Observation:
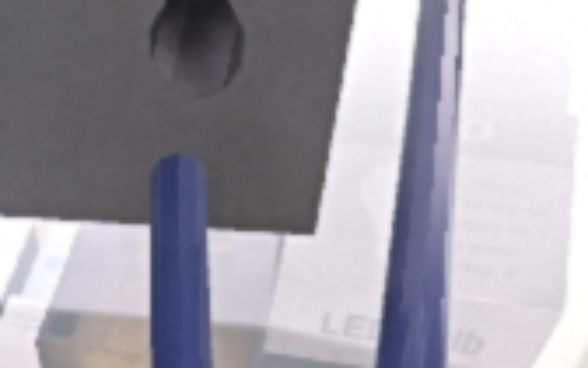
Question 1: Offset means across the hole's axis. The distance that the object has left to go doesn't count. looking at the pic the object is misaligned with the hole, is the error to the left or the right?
to the right
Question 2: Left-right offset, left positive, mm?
-1.7 mm
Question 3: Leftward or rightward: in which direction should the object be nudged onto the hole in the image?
Leftward
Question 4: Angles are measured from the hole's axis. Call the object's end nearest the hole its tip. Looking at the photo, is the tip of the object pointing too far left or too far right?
It's pointing too far left.
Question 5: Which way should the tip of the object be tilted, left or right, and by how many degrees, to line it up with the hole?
Right, 12 degrees
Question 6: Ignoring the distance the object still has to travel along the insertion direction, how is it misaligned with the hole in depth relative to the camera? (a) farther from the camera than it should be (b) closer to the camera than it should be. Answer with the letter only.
a
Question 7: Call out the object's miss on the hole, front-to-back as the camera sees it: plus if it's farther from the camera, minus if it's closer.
+4.9 mm
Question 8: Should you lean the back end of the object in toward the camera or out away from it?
toward
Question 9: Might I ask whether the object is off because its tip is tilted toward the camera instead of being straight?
Yes
